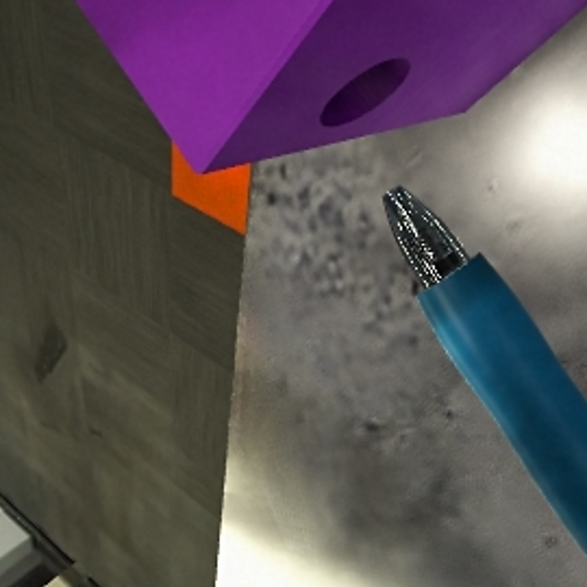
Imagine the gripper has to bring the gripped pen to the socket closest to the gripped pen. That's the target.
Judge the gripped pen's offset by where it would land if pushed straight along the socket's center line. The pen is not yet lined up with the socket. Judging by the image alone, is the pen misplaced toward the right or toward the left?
Toward the left

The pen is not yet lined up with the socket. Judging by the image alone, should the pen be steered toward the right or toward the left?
Toward the right

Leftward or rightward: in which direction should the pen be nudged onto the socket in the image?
Rightward

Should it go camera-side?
No.
